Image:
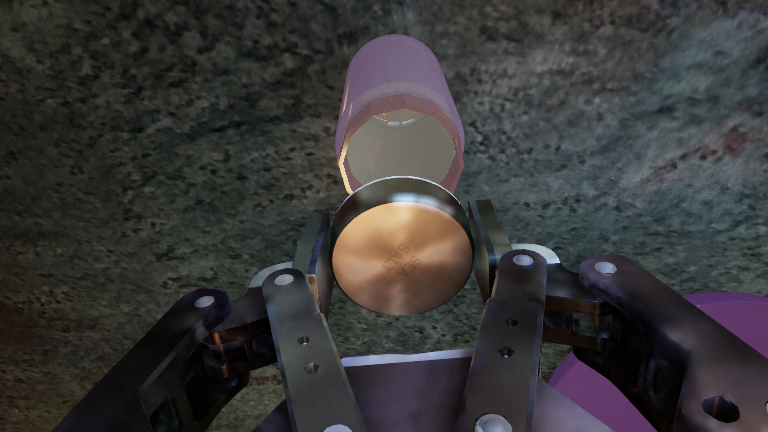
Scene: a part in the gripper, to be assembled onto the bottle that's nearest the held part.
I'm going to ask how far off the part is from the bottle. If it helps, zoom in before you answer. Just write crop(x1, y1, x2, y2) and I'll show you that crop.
crop(230, 0, 590, 360)
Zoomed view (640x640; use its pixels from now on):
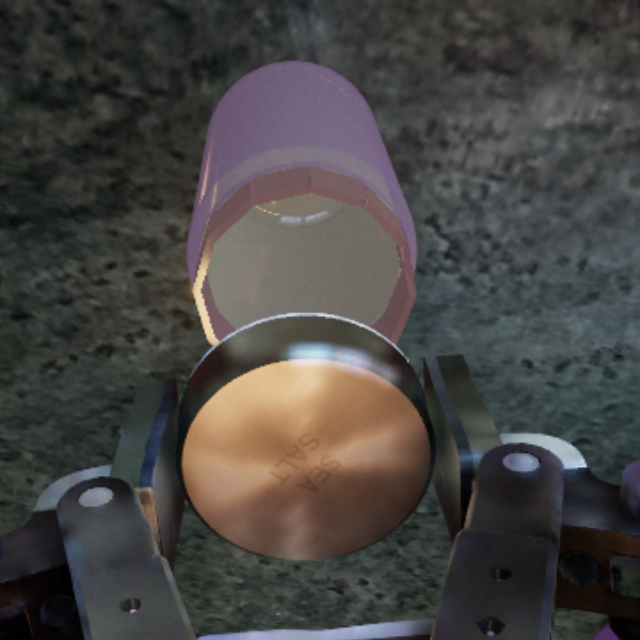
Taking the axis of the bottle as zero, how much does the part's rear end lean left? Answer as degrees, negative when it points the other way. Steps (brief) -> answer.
Leading end at (302,420)
10 mm back along its center line: (305,452)
If it were straight, that would be at (304,451)
The difference has a component of 0.9 px right
At about 5.78 px/mm, that's 0.9 / 5.78 = 0.2 mm
Its rear end leans asin(0.2 / 10) = 1° that way, so its leading end points left
=> -1
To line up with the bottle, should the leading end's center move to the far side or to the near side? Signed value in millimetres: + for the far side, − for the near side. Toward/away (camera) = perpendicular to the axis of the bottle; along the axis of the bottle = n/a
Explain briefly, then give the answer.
Leading end at (302,420), bottle at (304,292)
Gap along the axis ≈ 3.7 mm
Pushed straight on, it lands at (301,410)
Its miss has a component of 116.8 px to the far side
Scale that way ≈ 4.93 px/mm
Offset = 116.8 / 4.93 = 23.7 mm
=> -23.7
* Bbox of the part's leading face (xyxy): [179, 312, 424, 515]
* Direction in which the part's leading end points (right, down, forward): [-0.03, -0.52, 0.85]
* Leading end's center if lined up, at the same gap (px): (305,301)
